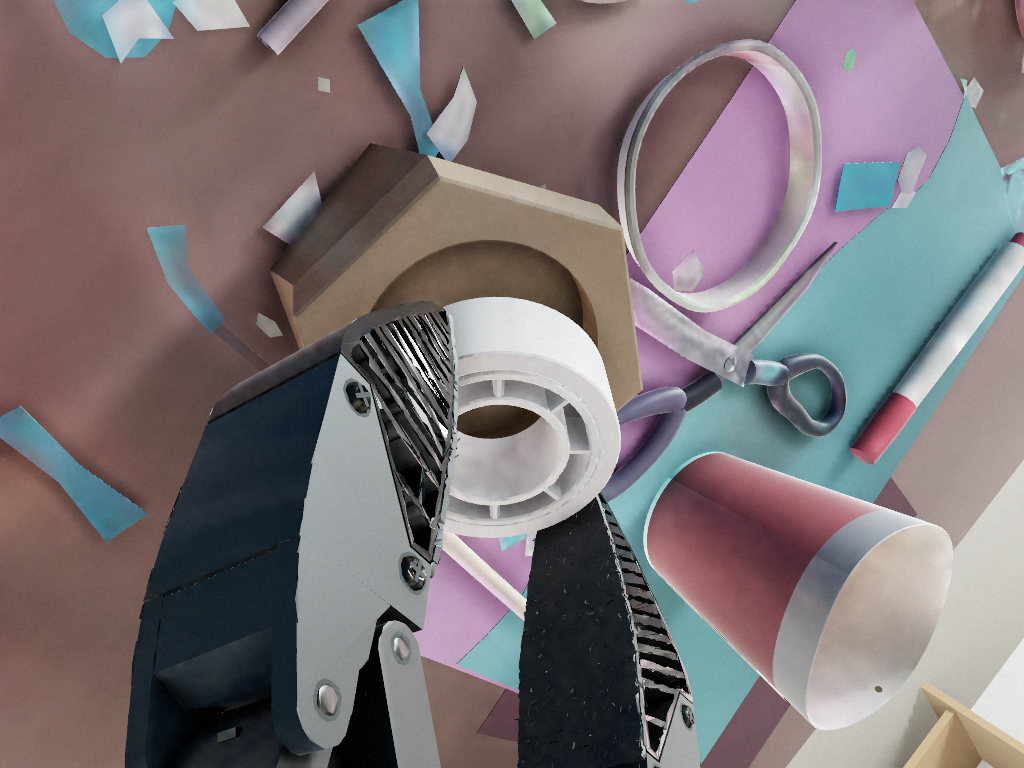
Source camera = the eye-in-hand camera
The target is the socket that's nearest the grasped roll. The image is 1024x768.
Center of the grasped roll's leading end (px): [492, 393]
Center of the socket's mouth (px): [481, 356]
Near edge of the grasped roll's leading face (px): [451, 302]
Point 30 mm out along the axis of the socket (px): [509, 420]
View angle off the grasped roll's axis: 38 deg
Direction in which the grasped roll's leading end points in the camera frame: [-0.07, -0.61, 0.79]
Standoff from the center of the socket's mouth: 12.3 mm
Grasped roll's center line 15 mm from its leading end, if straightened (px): [506, 428]
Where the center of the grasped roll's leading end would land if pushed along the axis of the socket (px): [482, 369]
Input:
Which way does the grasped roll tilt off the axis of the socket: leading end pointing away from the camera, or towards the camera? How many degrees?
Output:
5 deg towards
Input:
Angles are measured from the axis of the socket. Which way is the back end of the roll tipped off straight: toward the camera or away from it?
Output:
The back end is tipped away from the camera.
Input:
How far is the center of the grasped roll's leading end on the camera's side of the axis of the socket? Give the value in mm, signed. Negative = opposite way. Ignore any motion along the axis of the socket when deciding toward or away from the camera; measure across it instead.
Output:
-3.2
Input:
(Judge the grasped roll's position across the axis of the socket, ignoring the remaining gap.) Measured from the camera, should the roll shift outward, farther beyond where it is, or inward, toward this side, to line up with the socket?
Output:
Inward
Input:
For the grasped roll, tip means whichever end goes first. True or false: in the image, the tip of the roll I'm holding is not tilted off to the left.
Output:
True
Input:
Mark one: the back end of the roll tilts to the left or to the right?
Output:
left
